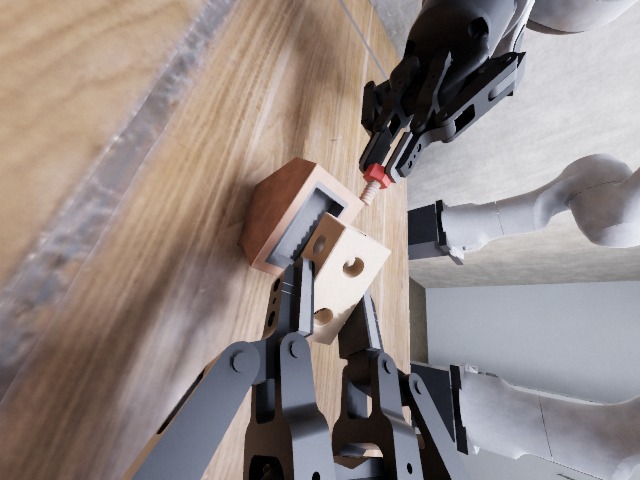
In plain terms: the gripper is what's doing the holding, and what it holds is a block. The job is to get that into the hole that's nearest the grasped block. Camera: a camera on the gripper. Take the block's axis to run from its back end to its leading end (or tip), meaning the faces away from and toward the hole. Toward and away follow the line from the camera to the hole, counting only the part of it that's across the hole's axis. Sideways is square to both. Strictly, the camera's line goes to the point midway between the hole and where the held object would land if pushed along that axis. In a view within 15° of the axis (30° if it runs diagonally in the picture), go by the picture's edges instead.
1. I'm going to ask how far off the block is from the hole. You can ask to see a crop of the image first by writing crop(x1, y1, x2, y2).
crop(180, 140, 380, 340)
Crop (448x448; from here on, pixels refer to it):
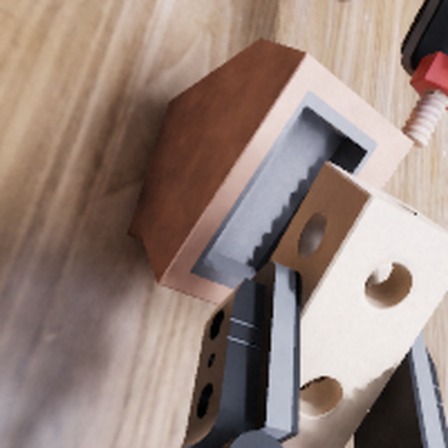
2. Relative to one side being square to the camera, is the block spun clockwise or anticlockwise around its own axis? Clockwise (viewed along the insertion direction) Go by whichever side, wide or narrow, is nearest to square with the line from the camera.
Anticlockwise
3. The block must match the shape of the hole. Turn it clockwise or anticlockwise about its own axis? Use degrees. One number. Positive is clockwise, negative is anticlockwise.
5
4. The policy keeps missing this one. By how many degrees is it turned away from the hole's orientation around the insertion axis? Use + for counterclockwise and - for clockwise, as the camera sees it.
5°
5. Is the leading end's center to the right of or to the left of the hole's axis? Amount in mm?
10 mm left
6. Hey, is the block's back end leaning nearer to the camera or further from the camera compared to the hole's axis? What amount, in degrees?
10° nearer
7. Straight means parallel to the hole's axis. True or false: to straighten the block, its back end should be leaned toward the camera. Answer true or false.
false
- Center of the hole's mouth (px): (287, 206)
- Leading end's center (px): (313, 281)
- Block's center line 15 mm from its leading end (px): (331, 309)
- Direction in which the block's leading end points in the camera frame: [-0.29, -0.35, 0.89]
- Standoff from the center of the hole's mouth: 39 mm
